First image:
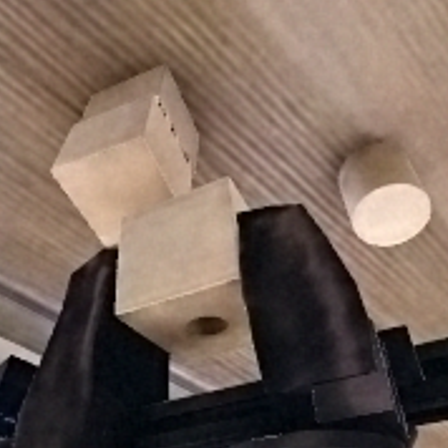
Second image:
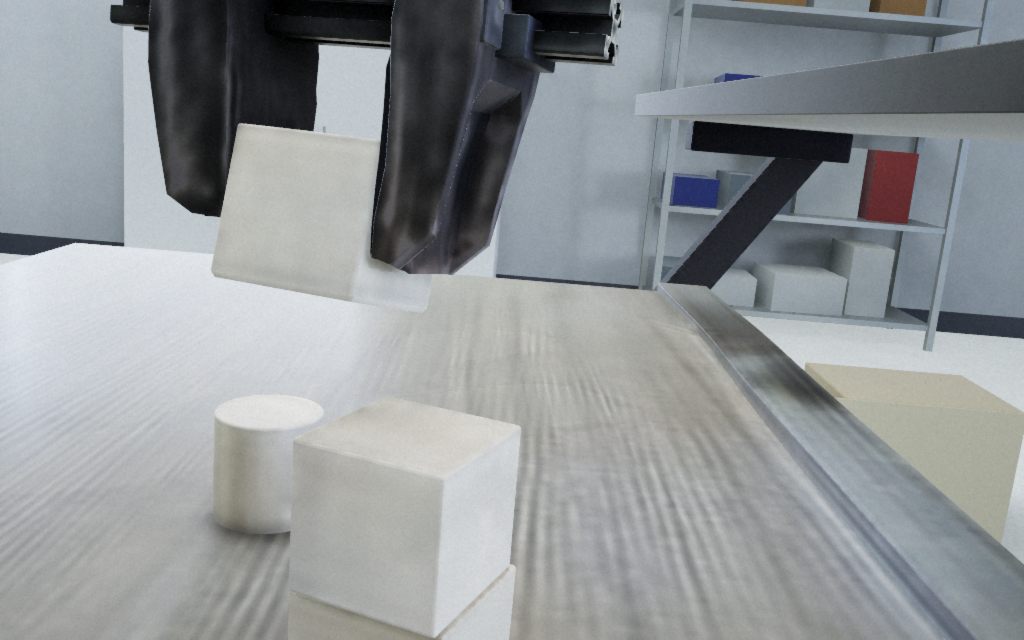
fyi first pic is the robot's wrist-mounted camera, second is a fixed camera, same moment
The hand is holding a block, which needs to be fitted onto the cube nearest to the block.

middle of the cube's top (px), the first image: (122, 197)
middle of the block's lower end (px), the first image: (200, 231)
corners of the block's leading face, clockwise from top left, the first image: (117, 215), (228, 172), (273, 245), (178, 275)
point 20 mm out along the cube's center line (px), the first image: (110, 242)
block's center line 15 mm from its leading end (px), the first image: (203, 280)
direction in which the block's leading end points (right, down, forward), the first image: [-0.08, -0.83, 0.55]
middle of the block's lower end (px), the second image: (323, 295)
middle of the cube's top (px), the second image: (412, 430)
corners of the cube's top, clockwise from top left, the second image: (289, 437), (386, 394), (524, 424), (445, 476)
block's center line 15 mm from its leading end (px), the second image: (338, 216)
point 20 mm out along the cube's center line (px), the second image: (419, 319)
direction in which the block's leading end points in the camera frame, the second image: [-0.18, 0.98, 0.00]
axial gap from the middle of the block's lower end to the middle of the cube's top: 20 mm
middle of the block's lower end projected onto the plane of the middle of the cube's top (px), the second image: (319, 398)
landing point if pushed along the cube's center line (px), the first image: (202, 187)

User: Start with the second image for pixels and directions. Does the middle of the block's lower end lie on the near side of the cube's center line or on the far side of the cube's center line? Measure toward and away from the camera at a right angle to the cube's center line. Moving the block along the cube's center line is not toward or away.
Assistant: far side

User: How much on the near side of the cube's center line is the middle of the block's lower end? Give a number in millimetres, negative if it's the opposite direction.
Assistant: -17

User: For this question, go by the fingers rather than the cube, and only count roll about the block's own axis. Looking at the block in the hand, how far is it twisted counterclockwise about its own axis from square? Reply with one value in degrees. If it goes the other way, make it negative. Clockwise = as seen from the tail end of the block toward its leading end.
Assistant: 1

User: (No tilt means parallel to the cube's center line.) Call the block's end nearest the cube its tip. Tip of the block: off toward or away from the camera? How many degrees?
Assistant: Toward, 11°

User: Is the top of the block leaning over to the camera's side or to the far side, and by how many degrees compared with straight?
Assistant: To the far side, 11 degrees.

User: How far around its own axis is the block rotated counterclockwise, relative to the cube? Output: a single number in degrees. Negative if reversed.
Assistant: 3

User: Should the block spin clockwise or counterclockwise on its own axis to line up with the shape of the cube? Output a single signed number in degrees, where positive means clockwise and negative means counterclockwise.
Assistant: 3

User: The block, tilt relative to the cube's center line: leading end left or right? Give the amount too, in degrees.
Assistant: left, 7 degrees

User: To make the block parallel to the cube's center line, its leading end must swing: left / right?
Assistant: right
